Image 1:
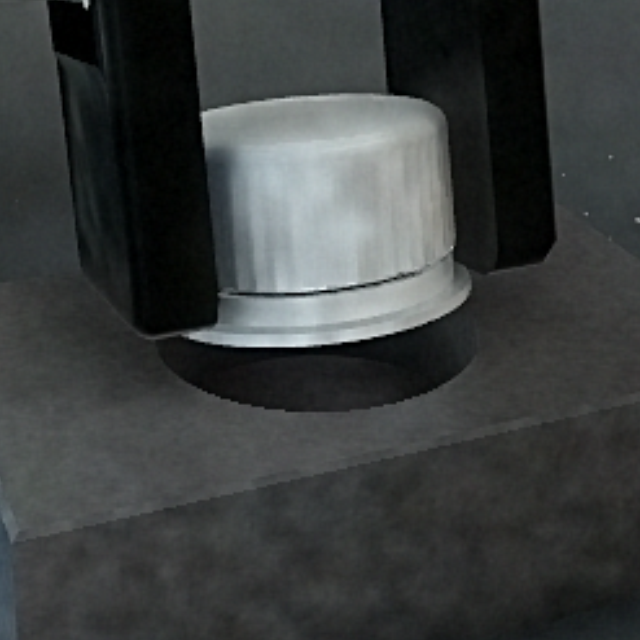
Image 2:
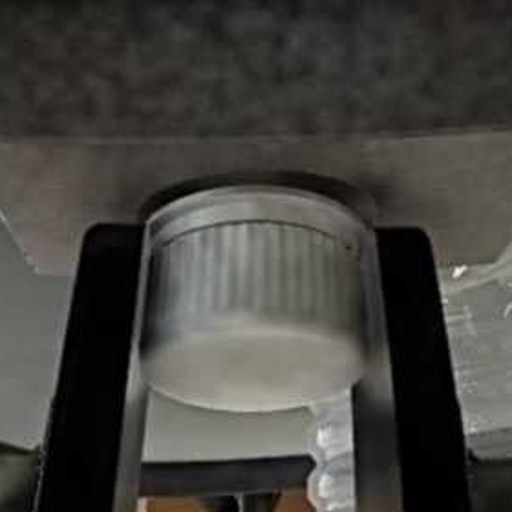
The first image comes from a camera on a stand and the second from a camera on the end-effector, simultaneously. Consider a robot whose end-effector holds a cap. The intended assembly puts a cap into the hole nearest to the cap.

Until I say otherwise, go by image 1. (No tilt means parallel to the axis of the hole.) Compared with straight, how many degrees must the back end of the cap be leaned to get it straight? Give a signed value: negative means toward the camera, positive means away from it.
-9°

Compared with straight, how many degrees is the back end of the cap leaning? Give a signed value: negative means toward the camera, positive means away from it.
+9°

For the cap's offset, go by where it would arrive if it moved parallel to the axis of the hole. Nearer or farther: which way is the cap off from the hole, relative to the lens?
Nearer

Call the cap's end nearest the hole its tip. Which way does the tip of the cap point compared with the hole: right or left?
Right
